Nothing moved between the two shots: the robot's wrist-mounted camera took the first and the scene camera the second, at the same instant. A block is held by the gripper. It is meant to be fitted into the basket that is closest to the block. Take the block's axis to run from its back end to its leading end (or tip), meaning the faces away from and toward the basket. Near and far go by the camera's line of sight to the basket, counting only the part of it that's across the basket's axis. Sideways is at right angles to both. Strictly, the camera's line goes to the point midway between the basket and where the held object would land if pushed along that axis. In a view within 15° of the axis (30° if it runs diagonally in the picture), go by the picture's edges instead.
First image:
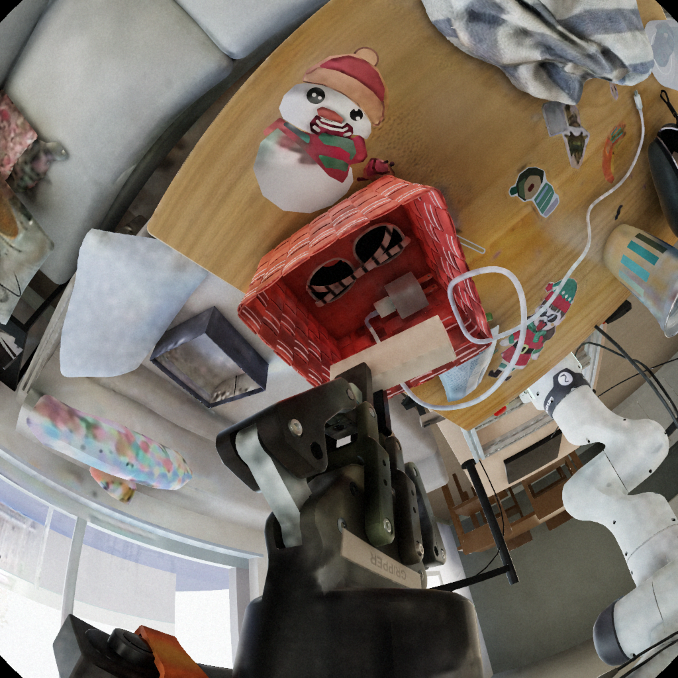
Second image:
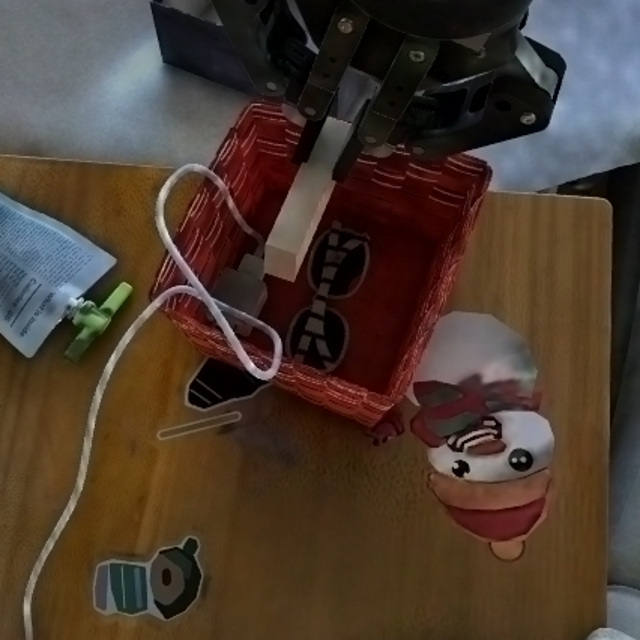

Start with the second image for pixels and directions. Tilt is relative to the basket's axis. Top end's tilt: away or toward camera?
away
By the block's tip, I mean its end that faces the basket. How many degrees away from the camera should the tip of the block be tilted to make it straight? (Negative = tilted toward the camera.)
6°
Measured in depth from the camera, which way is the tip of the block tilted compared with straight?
Toward the camera
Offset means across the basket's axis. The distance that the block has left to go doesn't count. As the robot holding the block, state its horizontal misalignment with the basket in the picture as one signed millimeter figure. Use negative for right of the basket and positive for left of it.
+6 mm
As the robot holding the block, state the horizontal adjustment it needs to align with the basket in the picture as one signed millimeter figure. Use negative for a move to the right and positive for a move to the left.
-6 mm
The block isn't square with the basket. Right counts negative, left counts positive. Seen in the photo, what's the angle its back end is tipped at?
-5°
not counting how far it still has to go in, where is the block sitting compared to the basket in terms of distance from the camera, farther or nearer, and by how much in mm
farther, 7 mm
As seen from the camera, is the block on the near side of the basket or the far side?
far
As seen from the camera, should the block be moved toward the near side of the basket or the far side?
near
